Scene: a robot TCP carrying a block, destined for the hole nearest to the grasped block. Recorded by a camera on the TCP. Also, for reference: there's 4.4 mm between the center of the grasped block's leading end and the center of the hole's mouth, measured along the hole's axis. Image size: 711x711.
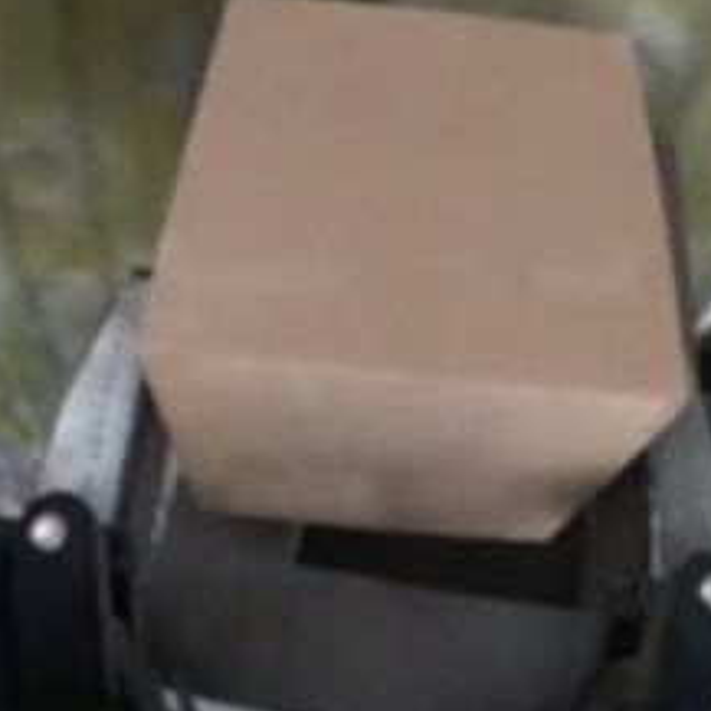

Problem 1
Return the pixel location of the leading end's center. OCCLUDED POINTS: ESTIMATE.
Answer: (385, 373)
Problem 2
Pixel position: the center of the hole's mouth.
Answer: (485, 436)
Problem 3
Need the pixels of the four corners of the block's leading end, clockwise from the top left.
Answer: (247, 225), (541, 256), (547, 542), (195, 509)
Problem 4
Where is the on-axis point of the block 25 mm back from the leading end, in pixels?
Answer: (400, 306)
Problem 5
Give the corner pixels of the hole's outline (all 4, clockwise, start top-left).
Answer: (350, 275), (641, 330), (638, 617), (283, 560)
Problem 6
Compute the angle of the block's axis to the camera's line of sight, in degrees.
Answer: 26.0
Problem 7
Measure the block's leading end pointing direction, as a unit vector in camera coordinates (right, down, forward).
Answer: [-0.04, 0.56, 0.83]
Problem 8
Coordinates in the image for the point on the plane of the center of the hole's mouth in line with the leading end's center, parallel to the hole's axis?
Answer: (383, 385)
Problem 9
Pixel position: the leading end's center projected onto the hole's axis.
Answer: (490, 426)
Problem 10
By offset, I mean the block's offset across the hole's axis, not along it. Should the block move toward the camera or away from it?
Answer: toward
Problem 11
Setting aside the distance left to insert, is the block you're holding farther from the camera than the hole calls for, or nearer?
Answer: Farther
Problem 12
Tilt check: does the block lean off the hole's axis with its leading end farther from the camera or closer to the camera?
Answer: farther
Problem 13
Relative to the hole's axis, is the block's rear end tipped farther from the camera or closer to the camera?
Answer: closer
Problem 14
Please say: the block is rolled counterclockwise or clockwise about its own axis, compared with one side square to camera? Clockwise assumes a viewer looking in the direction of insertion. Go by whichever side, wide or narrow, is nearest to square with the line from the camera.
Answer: counterclockwise
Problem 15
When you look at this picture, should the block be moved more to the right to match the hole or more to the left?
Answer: right
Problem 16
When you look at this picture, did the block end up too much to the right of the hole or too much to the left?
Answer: left
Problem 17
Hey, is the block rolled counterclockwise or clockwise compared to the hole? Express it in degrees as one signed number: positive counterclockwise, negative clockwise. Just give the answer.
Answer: 5.7
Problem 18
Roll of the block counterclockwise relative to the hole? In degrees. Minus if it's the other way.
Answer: 5.7
